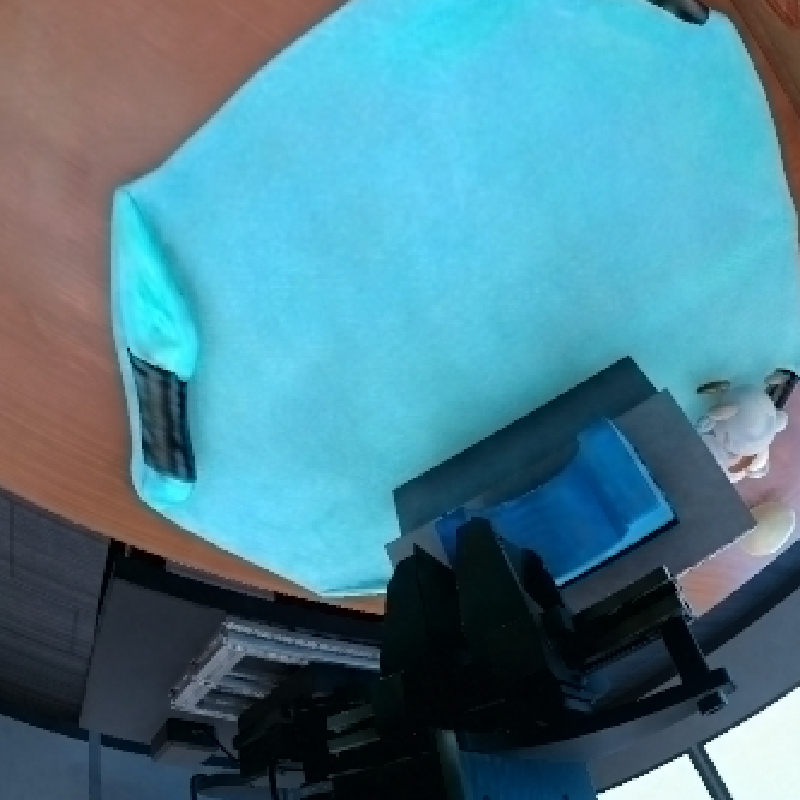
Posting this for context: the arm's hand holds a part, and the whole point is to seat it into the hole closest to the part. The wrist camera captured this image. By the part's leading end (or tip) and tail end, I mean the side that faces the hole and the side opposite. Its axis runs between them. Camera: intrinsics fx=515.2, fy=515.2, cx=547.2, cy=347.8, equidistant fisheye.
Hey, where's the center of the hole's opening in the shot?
x=574, y=529
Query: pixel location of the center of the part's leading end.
x=572, y=527
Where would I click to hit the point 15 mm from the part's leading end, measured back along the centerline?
x=556, y=522
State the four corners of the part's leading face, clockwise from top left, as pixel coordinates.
x=479, y=532, x=628, y=441, x=675, y=517, x=514, y=609
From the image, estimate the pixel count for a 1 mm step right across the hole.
3.0
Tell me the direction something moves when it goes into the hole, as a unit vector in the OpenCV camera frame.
[0.24, 0.46, 0.86]
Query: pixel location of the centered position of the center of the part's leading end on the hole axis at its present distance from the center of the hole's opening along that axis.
x=571, y=527
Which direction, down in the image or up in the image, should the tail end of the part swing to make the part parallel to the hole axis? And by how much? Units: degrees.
Up, 2°
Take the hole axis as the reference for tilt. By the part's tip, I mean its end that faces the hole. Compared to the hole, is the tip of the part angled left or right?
Right.
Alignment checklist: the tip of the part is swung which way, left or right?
right
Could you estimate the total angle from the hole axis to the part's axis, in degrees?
6°
